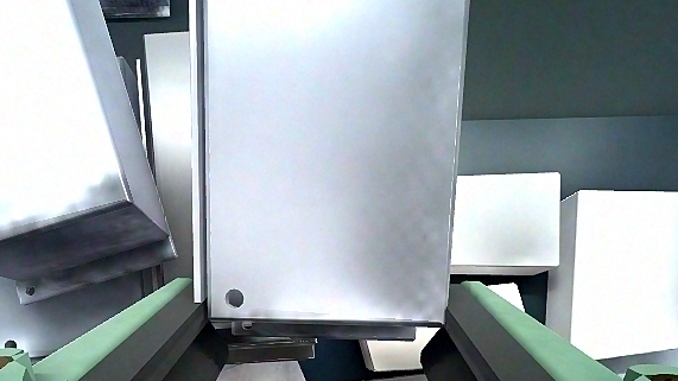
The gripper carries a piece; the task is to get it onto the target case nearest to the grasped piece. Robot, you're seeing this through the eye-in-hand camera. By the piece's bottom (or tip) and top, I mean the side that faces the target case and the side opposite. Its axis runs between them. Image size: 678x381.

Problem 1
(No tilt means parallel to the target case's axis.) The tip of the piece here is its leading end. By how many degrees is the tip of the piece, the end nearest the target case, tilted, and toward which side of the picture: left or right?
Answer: 7° to the right
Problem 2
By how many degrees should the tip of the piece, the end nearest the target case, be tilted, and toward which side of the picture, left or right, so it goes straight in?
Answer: 7° to the left
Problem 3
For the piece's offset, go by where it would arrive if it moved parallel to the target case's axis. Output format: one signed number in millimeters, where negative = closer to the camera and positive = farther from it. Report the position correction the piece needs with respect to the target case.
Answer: 5.8
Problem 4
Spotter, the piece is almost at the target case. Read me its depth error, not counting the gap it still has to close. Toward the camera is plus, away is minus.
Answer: +5.8 mm
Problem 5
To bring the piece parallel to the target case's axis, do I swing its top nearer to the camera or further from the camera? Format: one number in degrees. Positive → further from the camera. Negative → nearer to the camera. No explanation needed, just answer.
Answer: 8
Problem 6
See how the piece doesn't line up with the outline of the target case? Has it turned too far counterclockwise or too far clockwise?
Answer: clockwise
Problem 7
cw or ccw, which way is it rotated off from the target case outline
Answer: cw
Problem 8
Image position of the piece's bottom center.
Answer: (327, 138)
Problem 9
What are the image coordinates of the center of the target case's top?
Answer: (228, 172)
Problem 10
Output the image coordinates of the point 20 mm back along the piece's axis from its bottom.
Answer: (325, 104)
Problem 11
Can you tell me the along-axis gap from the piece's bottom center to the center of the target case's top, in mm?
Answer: 25.1 mm
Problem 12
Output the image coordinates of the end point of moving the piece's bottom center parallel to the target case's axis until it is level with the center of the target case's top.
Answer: (321, 178)
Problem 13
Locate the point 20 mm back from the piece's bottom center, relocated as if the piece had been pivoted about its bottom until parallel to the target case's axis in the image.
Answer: (334, 89)
